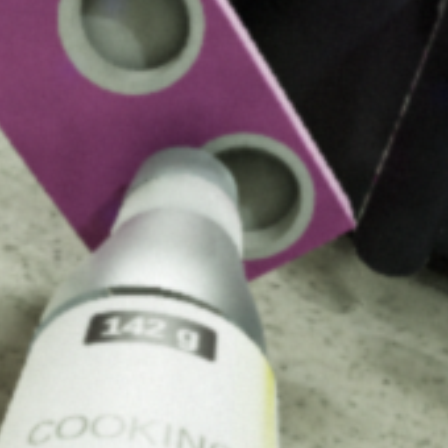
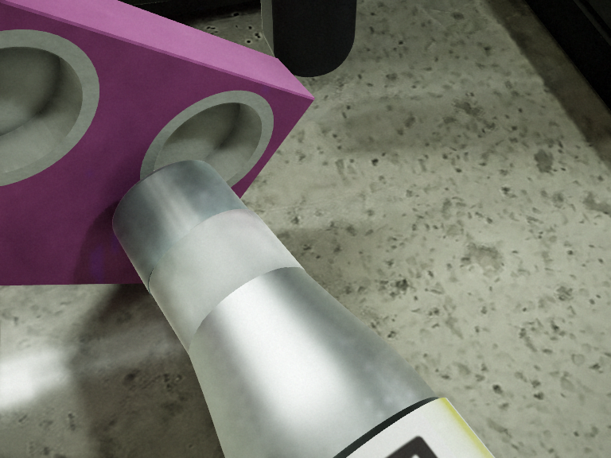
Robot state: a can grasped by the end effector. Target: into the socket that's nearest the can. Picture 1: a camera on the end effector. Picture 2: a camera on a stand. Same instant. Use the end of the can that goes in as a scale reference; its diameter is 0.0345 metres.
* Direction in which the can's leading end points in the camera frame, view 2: [-0.58, -0.72, 0.39]
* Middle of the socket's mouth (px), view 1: (245, 199)
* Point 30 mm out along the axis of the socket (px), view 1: (244, 242)
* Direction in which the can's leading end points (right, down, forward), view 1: [0.01, -0.42, 0.91]
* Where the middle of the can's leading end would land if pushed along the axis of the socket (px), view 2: (150, 181)
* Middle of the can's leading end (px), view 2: (164, 200)
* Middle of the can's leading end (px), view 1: (184, 193)
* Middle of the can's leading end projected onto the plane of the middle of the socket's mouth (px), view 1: (186, 183)
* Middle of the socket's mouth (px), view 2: (209, 151)
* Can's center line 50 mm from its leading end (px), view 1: (167, 285)
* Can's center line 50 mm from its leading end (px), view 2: (263, 336)

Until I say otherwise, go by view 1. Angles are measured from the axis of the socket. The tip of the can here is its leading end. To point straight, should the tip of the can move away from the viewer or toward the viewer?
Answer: away

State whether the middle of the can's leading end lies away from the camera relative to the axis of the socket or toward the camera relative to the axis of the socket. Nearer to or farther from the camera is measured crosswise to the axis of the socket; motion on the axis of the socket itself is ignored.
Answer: Toward
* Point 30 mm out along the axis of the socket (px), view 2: (265, 221)
